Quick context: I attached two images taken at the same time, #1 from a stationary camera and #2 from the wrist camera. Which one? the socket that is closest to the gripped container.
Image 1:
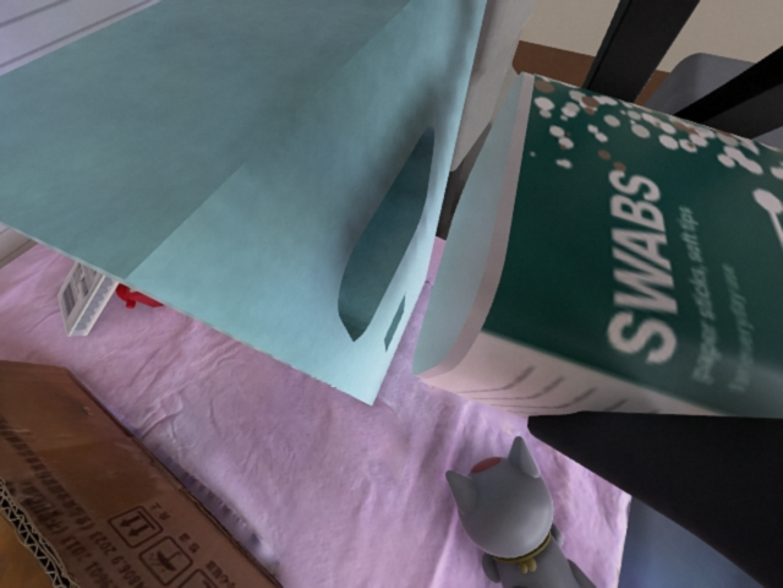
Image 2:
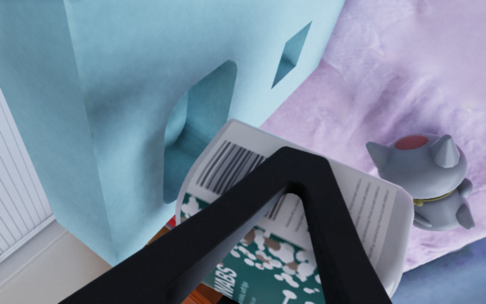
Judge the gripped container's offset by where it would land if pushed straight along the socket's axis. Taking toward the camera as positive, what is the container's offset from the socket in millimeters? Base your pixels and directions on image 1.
16.9 mm
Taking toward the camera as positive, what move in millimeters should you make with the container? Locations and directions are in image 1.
-16.9 mm
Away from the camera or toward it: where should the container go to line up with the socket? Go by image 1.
Away from it
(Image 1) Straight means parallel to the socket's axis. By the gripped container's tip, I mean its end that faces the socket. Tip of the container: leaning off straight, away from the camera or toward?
Toward
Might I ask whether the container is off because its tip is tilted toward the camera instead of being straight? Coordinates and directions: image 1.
Yes
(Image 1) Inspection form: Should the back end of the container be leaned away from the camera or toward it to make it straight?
The back end should be leaned 9° toward the camera.
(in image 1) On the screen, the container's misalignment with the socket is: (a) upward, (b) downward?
(a) upward
